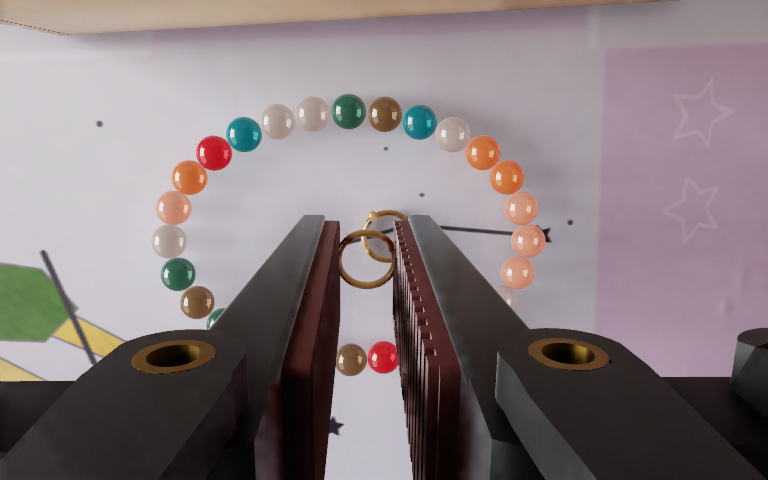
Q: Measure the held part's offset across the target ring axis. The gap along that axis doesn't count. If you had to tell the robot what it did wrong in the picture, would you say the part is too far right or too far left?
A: I'd say it's too far left.

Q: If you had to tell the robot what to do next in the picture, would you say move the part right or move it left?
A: I'd say move it right.

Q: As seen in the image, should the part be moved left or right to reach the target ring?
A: Right
